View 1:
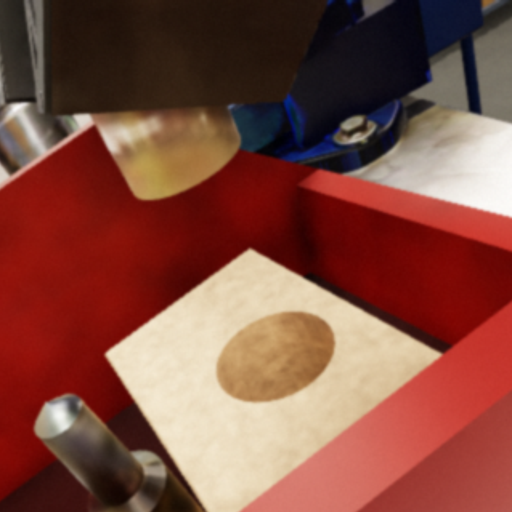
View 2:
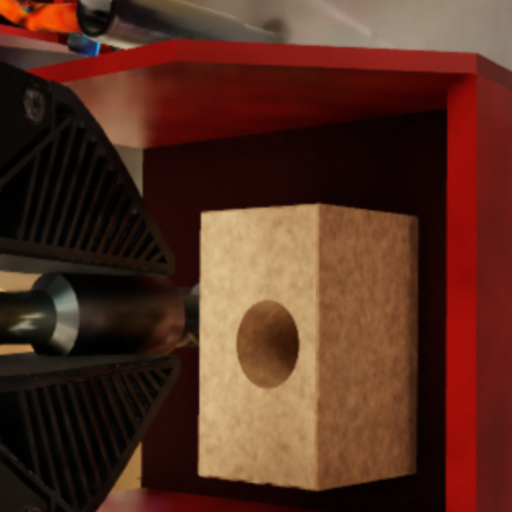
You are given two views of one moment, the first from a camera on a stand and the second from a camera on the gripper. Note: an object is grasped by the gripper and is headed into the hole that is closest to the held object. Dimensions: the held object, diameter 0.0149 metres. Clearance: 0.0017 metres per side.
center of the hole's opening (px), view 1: (272, 354)
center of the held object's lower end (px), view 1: (184, 164)
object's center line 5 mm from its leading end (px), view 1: (167, 127)
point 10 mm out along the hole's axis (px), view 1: (248, 305)
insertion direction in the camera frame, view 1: [0.45, 0.68, 0.57]
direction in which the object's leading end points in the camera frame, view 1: [0.44, 0.68, 0.59]
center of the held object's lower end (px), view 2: (157, 315)
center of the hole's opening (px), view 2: (267, 344)
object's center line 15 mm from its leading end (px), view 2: (86, 316)
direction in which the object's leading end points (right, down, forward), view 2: [0.54, -0.01, 0.84]
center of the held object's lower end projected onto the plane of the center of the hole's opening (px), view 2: (276, 317)
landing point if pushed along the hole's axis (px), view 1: (265, 328)
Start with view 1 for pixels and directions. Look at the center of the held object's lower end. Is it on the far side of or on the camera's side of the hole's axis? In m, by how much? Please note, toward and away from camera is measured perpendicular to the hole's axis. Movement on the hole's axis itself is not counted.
0.0062 m to the far side
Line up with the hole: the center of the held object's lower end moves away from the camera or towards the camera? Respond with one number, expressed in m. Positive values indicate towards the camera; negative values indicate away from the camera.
0.0062
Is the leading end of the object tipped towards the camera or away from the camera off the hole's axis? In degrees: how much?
1 degree away
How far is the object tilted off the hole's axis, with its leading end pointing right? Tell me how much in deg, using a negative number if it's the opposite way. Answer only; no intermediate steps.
-1
